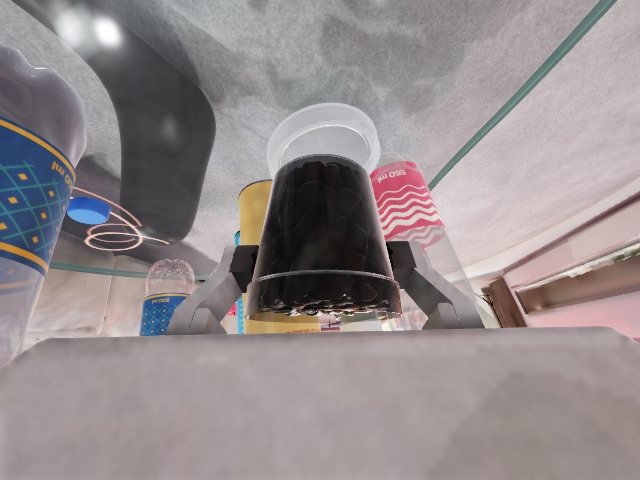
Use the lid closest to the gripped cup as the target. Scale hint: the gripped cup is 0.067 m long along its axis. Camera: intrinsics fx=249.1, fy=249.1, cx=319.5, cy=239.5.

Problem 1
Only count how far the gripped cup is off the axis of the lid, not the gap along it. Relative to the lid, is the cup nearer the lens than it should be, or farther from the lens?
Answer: Nearer
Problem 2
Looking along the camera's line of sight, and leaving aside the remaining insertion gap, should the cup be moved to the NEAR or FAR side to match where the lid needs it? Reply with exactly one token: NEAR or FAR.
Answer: FAR
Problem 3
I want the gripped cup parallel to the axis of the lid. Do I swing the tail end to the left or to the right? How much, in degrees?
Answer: 10° right
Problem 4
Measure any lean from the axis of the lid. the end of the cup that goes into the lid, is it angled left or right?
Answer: right
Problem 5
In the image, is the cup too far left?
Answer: Yes
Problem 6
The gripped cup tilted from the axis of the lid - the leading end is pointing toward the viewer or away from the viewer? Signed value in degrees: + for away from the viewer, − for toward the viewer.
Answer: -2
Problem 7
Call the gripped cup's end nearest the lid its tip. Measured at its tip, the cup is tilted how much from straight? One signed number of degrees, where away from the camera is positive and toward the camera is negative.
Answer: -2°
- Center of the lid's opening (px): (325, 167)
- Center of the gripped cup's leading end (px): (321, 185)
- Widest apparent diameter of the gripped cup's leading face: 97 px
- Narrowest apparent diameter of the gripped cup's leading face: 57 px
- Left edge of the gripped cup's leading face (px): (275, 190)
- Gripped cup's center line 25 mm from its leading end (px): (322, 229)
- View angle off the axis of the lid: 49°
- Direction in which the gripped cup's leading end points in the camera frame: [-0.01, -0.93, 0.37]
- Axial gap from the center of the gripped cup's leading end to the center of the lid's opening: 2.41 cm
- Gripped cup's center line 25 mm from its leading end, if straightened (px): (330, 227)
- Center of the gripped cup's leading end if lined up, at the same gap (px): (333, 199)
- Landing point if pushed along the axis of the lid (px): (314, 151)
